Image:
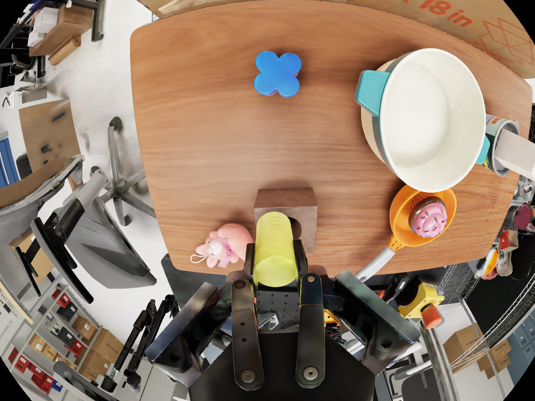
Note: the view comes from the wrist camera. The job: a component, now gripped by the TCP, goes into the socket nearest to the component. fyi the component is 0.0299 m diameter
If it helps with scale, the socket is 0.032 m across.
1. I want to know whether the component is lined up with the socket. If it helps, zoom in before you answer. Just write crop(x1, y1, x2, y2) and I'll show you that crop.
crop(210, 190, 350, 330)
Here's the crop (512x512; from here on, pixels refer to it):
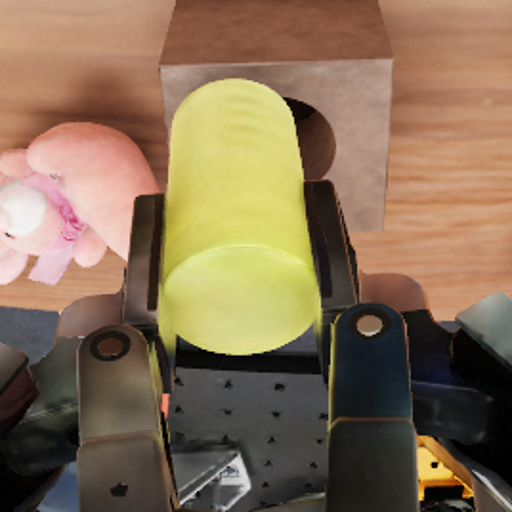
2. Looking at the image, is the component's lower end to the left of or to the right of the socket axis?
Left
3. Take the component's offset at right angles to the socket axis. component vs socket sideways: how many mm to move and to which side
10.7 mm, right
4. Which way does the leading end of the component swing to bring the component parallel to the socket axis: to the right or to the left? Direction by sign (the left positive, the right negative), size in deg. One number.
-4
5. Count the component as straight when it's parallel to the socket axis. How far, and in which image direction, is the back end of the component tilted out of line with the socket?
4° to the right
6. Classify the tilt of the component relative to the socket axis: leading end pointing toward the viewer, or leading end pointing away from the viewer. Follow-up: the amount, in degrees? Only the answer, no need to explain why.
0°
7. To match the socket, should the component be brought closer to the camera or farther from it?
Farther
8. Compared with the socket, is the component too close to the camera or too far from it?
Too close
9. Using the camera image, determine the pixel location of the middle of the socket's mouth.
(274, 148)
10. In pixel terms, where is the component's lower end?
(233, 130)
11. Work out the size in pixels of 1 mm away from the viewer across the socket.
3.1
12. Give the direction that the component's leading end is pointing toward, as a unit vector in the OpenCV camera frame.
[0.00, -0.46, 0.89]
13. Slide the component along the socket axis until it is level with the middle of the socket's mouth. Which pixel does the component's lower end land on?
(235, 110)
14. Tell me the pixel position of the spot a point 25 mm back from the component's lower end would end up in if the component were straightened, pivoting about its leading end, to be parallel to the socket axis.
(227, 194)
